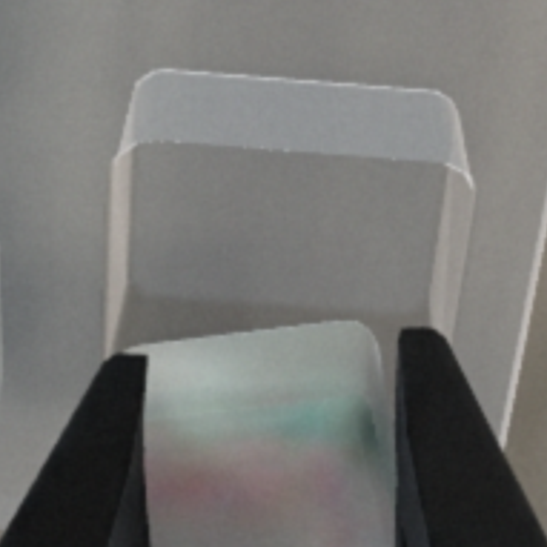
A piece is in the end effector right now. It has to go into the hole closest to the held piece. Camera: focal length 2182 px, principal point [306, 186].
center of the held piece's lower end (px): [260, 408]
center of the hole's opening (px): [283, 286]
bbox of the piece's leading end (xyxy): [108, 305, 405, 504]
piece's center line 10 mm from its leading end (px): [257, 499]
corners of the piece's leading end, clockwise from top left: [108, 338], [371, 305], [405, 475], [158, 504]
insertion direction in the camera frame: [0.01, -0.61, 0.79]
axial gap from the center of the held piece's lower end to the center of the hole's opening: 10.7 mm
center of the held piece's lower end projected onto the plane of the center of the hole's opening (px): [264, 320]
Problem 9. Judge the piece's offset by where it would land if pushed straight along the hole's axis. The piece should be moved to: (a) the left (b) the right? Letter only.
b
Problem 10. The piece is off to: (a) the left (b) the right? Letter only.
a
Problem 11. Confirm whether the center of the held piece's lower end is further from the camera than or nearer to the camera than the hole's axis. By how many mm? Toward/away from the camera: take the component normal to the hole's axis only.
3.7 mm further
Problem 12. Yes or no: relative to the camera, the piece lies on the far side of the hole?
Yes
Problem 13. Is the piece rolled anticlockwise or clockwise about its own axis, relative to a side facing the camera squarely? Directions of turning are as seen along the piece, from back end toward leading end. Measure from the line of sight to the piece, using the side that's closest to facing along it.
anticlockwise
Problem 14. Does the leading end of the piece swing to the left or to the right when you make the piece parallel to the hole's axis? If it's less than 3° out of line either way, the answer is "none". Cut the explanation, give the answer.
none
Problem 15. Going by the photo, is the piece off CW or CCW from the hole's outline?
It's off 15° CCW.
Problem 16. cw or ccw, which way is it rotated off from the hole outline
ccw
